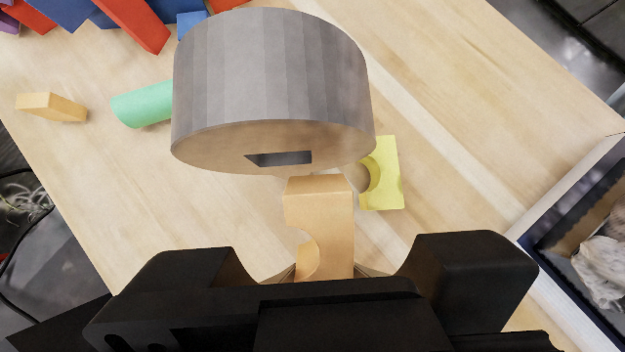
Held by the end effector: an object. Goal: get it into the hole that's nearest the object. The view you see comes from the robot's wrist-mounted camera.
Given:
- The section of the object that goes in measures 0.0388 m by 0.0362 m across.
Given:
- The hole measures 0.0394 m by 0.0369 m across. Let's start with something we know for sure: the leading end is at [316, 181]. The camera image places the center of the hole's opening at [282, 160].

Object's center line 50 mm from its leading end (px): [321, 249]
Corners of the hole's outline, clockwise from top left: [242, 155], [311, 150], [312, 163], [259, 167]
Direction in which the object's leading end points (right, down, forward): [-0.07, -0.94, -0.32]
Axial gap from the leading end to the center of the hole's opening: 17.1 mm
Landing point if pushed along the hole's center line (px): [314, 154]
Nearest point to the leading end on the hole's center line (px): [283, 185]
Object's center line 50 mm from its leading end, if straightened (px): [323, 268]
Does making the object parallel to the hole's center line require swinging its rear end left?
Yes
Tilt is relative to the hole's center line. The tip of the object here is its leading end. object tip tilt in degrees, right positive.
-2
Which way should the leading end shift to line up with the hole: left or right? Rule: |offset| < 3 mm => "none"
Left
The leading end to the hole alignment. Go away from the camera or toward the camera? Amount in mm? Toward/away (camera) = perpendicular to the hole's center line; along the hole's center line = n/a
Unclear from this view: somewhere between 5.0 mm away and 17.0 mm away. A closer look or another angle would help.
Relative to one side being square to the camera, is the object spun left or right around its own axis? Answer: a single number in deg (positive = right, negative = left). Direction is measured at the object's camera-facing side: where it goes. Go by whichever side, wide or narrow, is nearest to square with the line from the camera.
0
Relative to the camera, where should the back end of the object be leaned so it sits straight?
Toward the camera
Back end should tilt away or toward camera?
toward
